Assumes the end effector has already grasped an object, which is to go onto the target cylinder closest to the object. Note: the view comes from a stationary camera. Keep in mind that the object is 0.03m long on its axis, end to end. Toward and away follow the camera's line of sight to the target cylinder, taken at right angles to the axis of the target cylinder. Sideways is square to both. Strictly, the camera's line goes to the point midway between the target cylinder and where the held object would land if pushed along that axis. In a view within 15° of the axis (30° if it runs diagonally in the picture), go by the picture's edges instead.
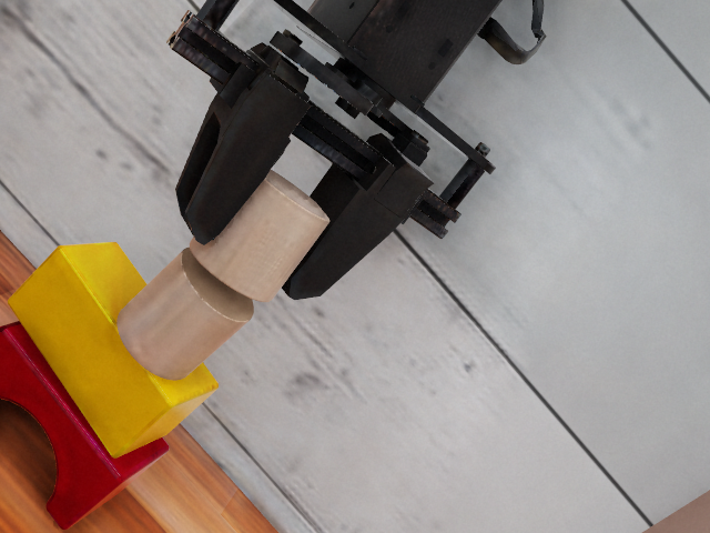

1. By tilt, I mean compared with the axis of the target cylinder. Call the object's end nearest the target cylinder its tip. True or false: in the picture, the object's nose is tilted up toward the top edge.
False

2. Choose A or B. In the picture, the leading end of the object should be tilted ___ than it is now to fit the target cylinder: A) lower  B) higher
B

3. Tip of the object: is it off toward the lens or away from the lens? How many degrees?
Toward the lens, 10°

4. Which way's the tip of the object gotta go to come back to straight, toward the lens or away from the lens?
Away
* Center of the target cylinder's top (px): [218, 283]
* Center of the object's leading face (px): [230, 272]
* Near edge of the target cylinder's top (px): [202, 298]
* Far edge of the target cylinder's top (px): [233, 269]
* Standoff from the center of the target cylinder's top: 5 mm
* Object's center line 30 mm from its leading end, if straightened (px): [302, 205]
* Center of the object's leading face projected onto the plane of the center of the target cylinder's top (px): [218, 283]
